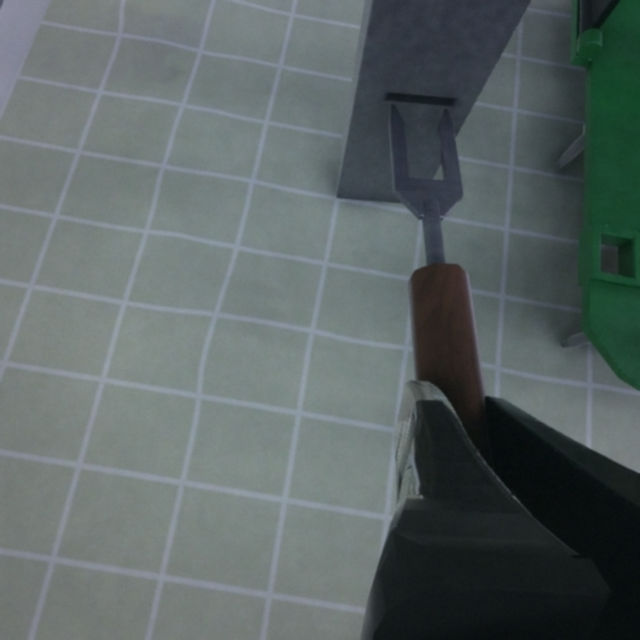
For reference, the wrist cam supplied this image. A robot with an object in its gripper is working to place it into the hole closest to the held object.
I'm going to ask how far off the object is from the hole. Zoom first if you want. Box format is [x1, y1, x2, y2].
[300, 40, 560, 300]
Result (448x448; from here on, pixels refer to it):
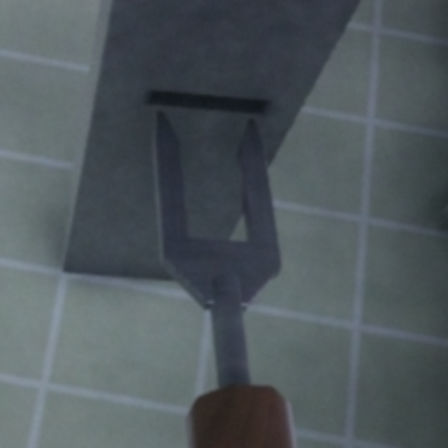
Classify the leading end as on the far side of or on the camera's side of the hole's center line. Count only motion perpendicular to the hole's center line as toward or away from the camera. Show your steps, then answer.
Leading end at (205, 118), hole at (207, 102)
Gap along the axis ≈ 2.7 mm
Pushed straight in, it lands at (205, 108)
Its miss has a component of 6.0 px away from the camera
Scale that way ≈ 3.27 px/mm
Offset = 6.0 / 3.27 = 1.8 mm
Answer: far side
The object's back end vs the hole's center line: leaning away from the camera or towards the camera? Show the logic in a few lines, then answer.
If it were straight, the object would be seen about 50° from end-on
It's seen about 41° from end-on
Its back end leans 50 - 41 = 9° towards the camera, so its leading end points away from the camera
Answer: towards
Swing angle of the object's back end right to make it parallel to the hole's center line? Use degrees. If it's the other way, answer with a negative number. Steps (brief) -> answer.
Leading end at (205, 118)
50 mm back along its center line: (225, 303)
If it were straight, that would be at (205, 327)
The difference has a component of 19.6 px right
At about 5.18 px/mm, that's 19.6 / 5.18 = 3.8 mm
Its back end leans asin(3.8 / 50) = 4° that way, so its leading end points left
Answer: -4
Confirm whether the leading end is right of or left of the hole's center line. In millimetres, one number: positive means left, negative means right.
0.4
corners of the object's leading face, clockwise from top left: (156, 109), (256, 118), (252, 127), (153, 119)
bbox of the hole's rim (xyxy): [147, 90, 267, 114]
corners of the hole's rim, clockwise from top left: (151, 90), (267, 100), (261, 114), (147, 103)
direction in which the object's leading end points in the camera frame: [0.01, -0.91, 0.42]
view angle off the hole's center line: 49°
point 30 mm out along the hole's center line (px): (207, 223)
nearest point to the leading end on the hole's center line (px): (207, 112)
